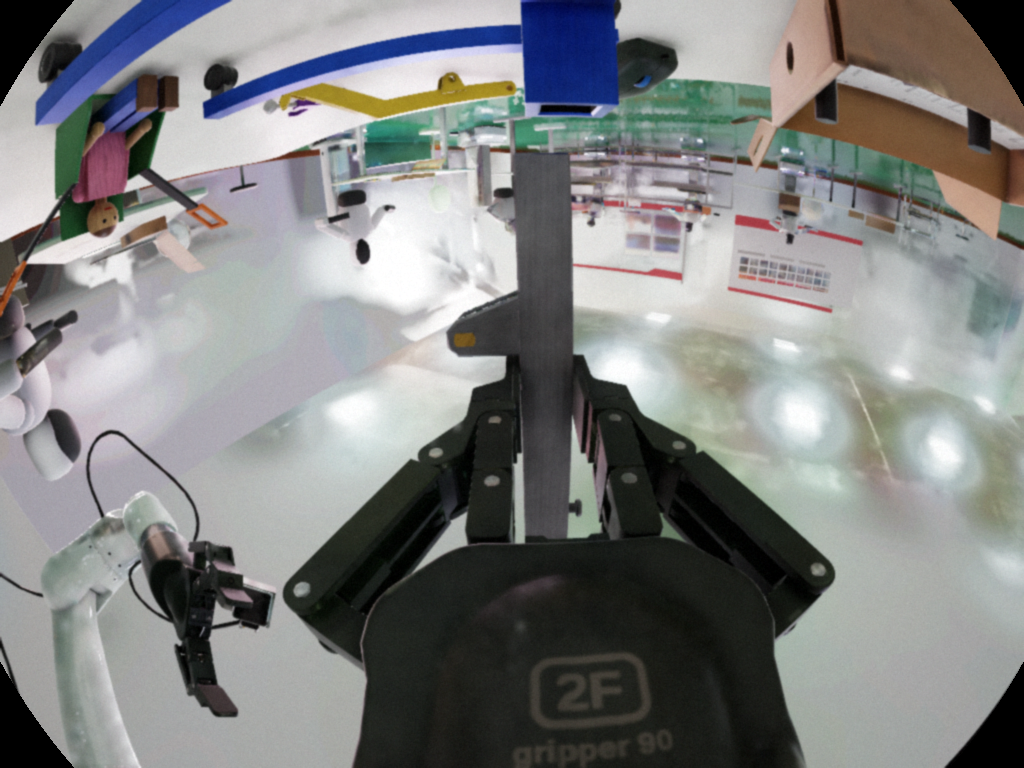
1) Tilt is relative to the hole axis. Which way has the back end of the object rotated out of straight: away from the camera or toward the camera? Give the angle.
Toward the camera, 9°
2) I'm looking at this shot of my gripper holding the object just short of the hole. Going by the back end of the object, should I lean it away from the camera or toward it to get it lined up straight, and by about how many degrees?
Away from the camera, 9°
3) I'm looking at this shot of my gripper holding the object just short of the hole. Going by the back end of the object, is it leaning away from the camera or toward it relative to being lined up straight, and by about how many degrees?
Toward the camera, 9°
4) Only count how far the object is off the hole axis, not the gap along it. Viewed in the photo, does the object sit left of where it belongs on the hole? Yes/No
Yes
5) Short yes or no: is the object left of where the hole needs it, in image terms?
Yes
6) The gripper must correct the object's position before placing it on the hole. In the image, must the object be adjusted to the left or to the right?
To the right
